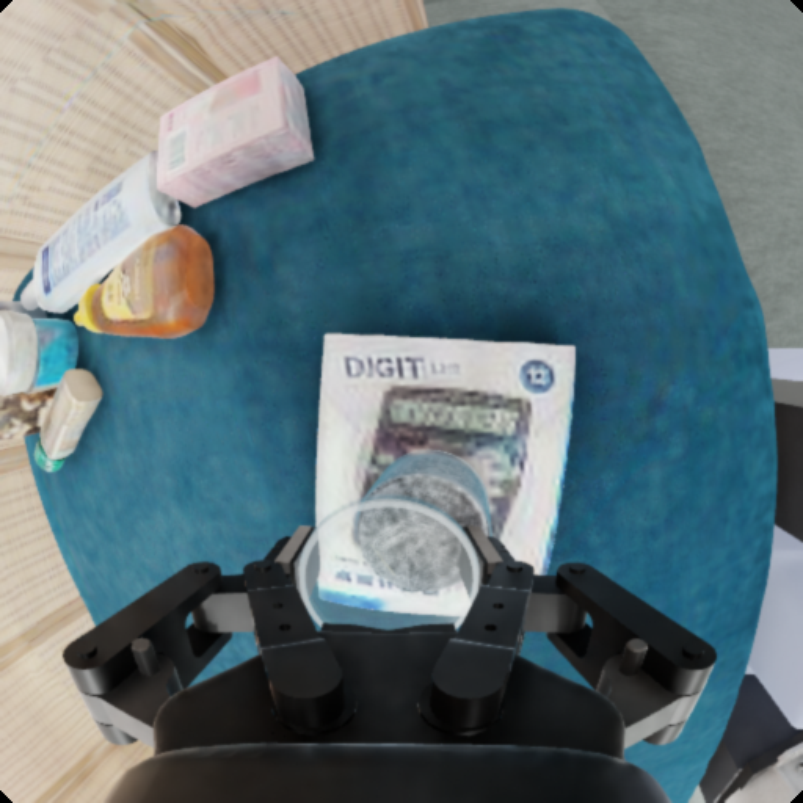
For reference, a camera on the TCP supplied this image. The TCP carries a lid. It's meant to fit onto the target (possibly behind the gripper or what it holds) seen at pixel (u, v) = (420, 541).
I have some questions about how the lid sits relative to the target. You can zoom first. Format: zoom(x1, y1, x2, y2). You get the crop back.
zoom(230, 390, 500, 660)
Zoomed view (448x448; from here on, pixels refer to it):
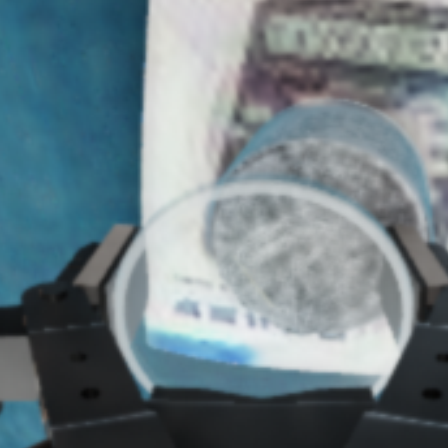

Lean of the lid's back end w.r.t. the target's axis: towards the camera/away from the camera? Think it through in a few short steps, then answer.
If it were straight, the lid would be seen about 34° from end-on
It's seen about 27° from end-on
Its back end leans 34 - 27 = 7° towards the camera, so its leading end points away from the camera
Final answer: towards

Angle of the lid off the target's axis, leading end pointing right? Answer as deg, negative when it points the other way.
-9

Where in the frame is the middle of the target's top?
[315, 250]

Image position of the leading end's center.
[263, 308]

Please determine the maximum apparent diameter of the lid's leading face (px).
287 px

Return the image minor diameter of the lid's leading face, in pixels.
248 px

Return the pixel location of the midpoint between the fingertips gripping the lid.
[263, 268]

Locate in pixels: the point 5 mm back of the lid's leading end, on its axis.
[263, 319]

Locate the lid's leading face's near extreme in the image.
[302, 176]

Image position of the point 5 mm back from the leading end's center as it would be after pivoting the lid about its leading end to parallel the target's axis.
[258, 321]

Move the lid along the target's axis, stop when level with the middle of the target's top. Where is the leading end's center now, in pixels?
[286, 247]
